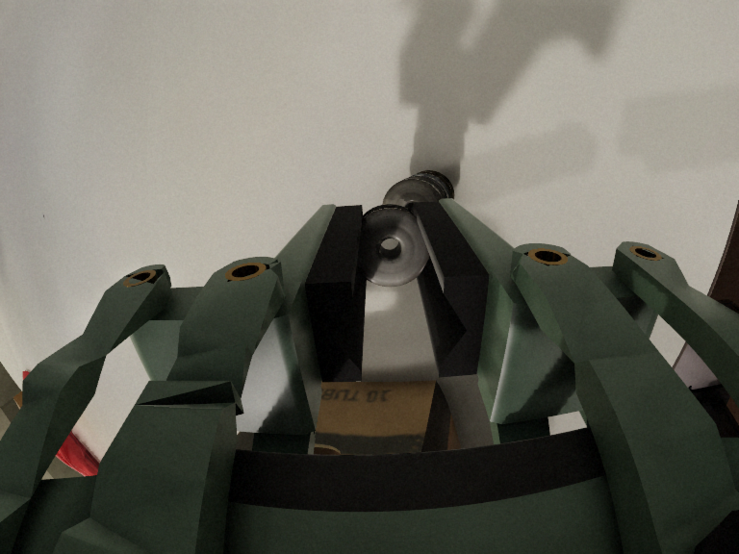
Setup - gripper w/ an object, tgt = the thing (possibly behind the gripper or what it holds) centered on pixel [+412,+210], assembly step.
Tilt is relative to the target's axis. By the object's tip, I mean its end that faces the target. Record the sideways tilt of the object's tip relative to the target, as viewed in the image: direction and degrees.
Left, 16°
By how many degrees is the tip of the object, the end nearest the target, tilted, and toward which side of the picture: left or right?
16° to the left
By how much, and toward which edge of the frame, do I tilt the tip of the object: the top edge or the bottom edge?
5° toward the top edge
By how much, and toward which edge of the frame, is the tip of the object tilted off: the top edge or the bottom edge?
5° toward the bottom edge
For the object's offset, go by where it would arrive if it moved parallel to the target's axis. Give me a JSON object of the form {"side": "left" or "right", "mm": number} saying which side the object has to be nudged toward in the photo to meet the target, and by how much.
{"side": "right", "mm": 3.4}
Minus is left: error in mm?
-3.4 mm
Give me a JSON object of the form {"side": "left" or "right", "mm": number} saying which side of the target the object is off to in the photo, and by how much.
{"side": "left", "mm": 3.4}
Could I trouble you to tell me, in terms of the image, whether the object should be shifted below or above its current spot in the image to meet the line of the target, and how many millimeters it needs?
Above, 5.7 mm
